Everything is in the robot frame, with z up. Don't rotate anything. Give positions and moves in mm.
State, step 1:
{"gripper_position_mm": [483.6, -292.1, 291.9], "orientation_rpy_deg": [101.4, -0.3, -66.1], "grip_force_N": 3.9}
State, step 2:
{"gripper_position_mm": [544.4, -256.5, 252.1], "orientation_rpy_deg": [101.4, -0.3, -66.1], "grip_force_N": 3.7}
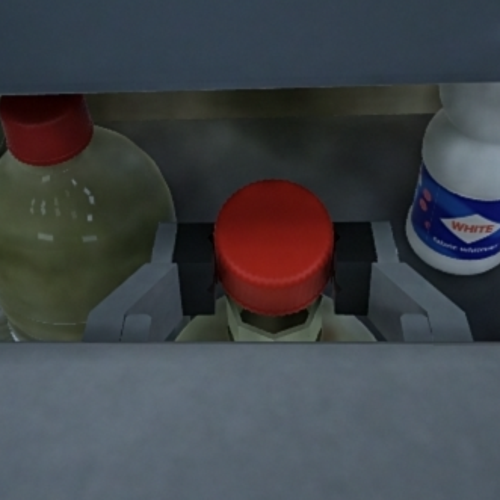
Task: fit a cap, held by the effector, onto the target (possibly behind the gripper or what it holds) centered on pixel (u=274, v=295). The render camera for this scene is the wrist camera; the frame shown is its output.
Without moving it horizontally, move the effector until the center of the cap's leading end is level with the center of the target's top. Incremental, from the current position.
[0.0, 0.0, -6.8]
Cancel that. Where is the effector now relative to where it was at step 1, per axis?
[60.8, 35.6, -39.8]
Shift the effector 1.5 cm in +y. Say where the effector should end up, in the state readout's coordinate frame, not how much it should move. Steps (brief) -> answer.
Now at [544.4, -256.5, 252.1]
Move by [0.0, 15.0, 0.0]
x: 544.4 + 0.0 = 544.4
y: -256.5 + 15.0 = -241.5
z: 252.1 + 0.0 = 252.1
Answer: [544.4, -241.5, 252.1]
